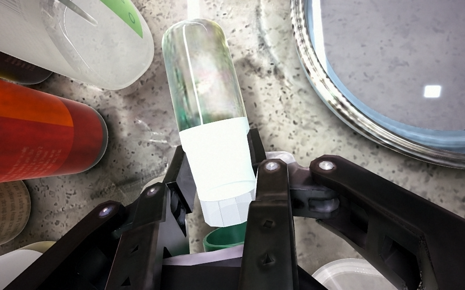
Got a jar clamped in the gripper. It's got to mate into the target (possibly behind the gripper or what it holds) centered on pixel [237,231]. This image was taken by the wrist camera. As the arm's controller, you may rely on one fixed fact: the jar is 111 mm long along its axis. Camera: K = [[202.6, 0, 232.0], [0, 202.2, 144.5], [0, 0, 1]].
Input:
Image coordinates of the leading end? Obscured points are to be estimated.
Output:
(233, 212)
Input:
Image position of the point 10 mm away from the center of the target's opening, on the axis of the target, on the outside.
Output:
(233, 214)
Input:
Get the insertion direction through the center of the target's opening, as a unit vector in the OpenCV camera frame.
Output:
[0.23, 0.97, -0.11]
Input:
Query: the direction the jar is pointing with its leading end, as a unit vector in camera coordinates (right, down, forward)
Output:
[0.23, 0.97, 0.04]
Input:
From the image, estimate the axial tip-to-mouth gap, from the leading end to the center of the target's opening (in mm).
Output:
10.4
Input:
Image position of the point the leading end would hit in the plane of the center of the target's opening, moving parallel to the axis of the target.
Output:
(237, 229)
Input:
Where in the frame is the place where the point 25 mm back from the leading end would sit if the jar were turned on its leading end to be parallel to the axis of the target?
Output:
(224, 172)
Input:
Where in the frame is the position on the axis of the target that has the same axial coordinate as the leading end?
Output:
(233, 214)
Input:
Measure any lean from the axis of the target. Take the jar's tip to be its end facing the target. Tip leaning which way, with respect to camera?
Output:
Away from the camera.
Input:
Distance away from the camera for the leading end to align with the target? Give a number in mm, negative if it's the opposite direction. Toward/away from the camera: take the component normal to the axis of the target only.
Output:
-3.4
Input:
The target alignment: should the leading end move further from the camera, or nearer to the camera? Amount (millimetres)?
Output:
3.4 mm nearer
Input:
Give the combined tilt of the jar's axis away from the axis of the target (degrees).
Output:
9
